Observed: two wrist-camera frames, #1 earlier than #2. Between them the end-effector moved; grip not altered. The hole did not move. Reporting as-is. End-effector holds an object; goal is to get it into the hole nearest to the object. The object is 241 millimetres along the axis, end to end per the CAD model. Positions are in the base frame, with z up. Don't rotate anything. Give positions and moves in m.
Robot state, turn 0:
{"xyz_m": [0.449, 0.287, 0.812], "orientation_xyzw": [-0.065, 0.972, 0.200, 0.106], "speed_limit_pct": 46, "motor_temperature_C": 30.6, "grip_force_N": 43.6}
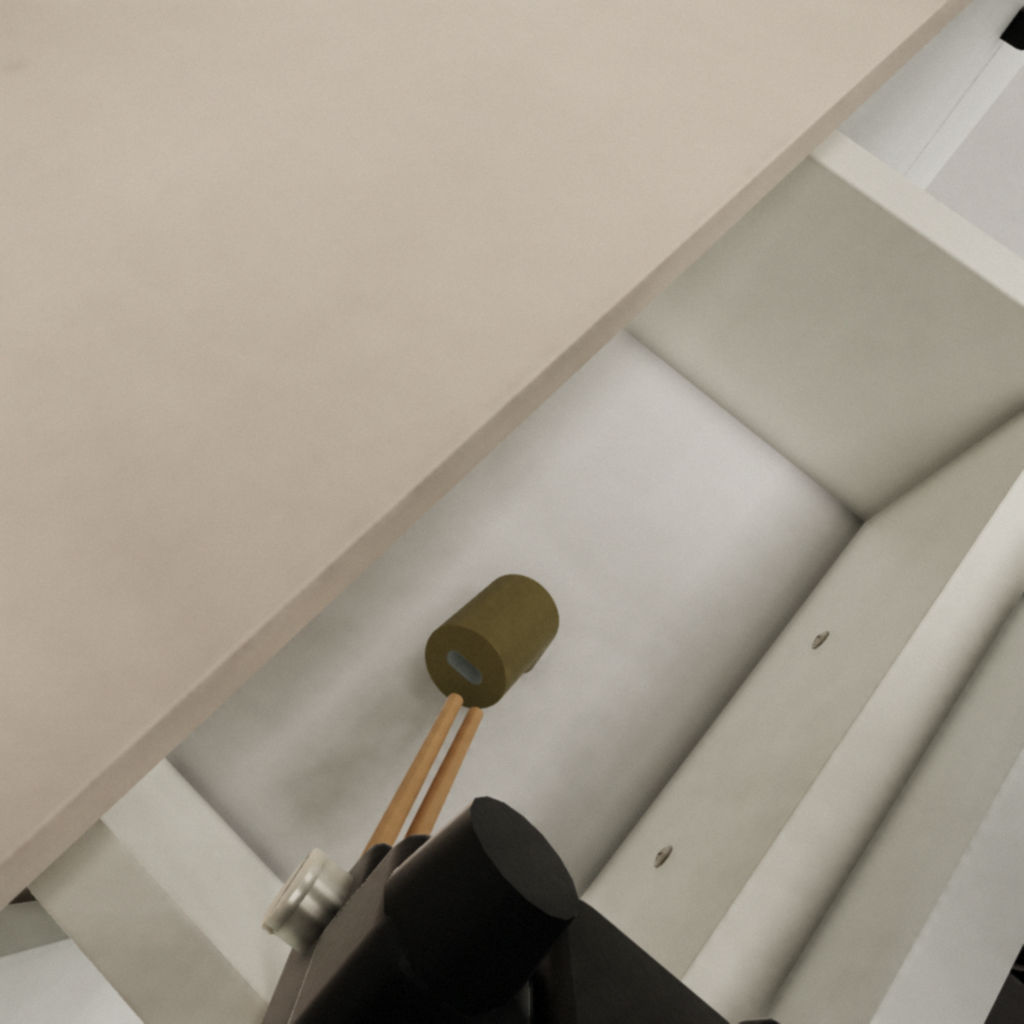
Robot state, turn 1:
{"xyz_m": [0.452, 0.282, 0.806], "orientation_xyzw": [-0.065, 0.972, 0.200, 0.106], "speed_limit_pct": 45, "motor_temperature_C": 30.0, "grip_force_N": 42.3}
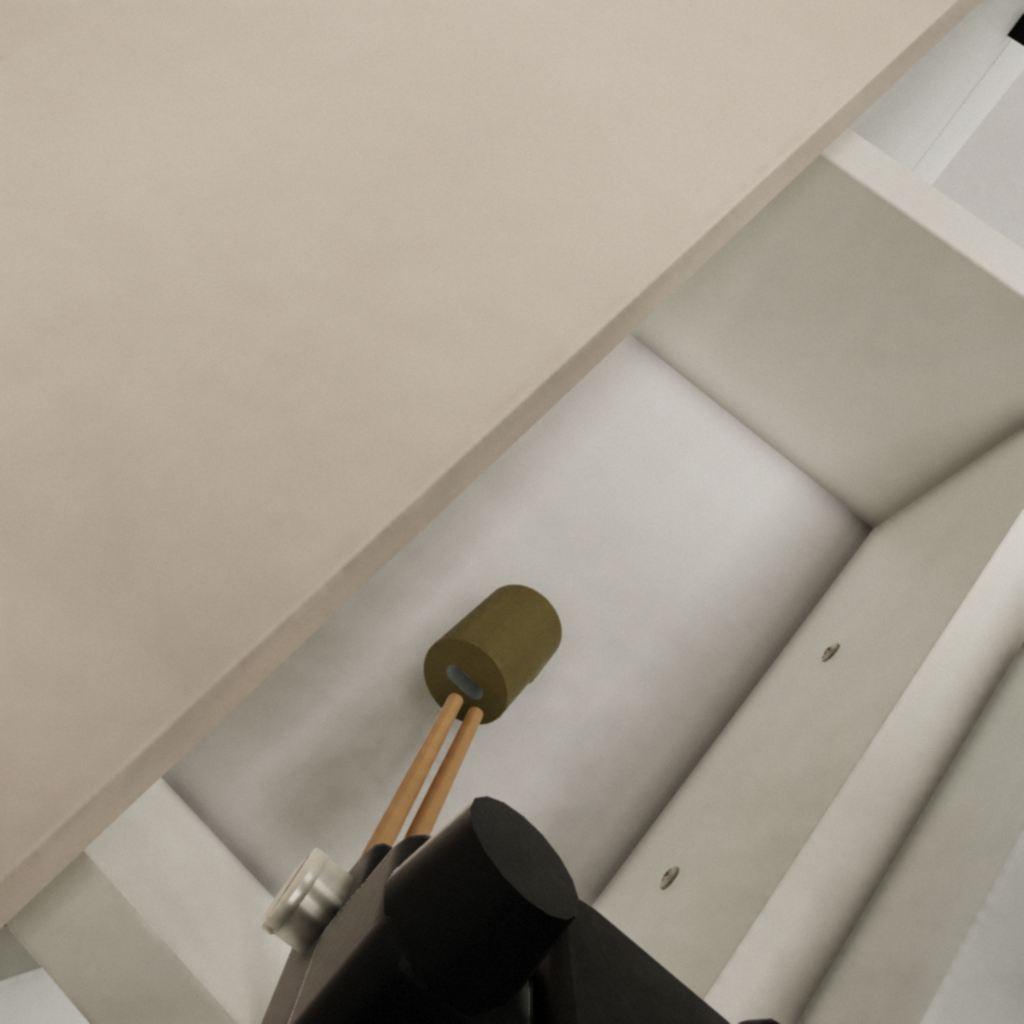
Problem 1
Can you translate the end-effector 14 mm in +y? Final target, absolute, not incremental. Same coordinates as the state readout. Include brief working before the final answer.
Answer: Now at [0.452, 0.282, 0.806]
Move by [0.000, 0.014, 0.000]
x: 0.452 + 0.000 = 0.452
y: 0.282 + 0.014 = 0.296
z: 0.806 + 0.000 = 0.806
Answer: [0.452, 0.296, 0.806]

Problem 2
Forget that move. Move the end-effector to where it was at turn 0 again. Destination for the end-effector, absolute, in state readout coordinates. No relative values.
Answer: [0.449, 0.287, 0.812]
